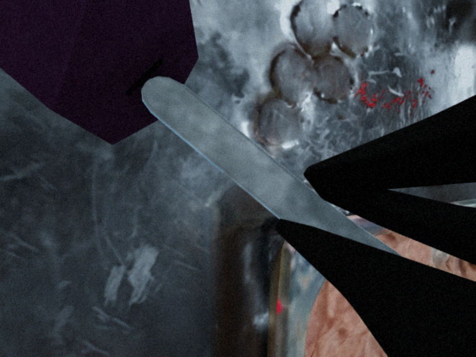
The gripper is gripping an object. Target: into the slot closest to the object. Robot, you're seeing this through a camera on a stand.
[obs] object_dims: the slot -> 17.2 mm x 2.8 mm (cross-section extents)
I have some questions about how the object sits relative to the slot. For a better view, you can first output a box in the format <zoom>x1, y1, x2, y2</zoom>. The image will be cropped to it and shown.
<zoom>90, 20, 320, 250</zoom>
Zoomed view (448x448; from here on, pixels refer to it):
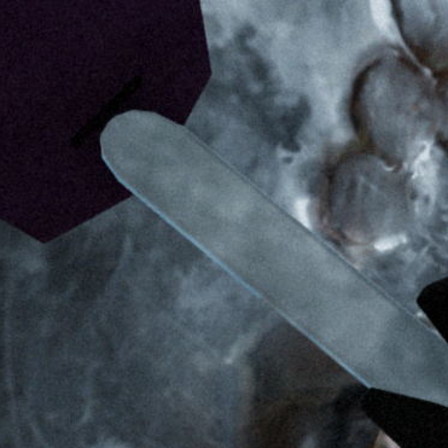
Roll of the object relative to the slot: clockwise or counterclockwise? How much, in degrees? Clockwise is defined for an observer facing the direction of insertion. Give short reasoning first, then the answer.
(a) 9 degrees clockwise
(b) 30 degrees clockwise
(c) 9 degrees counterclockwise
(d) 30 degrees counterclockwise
Across its leading end, its midline runs from (94, 135) to (131, 106)
Matched to the slot, that would run from (95, 138) to (130, 104)
So it's rolled about 9° clockwise
So: a
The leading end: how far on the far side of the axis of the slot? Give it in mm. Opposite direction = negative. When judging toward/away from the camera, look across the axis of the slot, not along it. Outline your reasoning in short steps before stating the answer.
Leading end at (113, 121), slot at (107, 111)
Gap along the axis ≈ 0.4 mm
Pushed straight in, it lands at (111, 119)
Its miss has a component of 8.3 px away from the camera
Scale that way ≈ 3.92 px/mm
Offset = 8.3 / 3.92 = 2.1 mm
So: 2.1
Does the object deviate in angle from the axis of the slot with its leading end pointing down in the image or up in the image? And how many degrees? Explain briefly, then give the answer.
Leading end at (113, 121)
50 mm back along its center line: (334, 303)
If it were straight, that would be at (335, 301)
The difference has a component of 2.3 px down in the image
At about 5.91 px/mm, that's 2.3 / 5.91 = 0.4 mm
Its back end leans asin(0.4 / 50) = 0° that way
So: 0 degrees
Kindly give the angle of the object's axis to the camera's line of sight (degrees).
55 degrees
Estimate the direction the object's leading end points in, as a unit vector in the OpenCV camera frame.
[-0.77, -0.64, 0.05]
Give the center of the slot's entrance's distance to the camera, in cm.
8.3 cm
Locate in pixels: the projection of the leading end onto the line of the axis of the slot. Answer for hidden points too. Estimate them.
(108, 113)
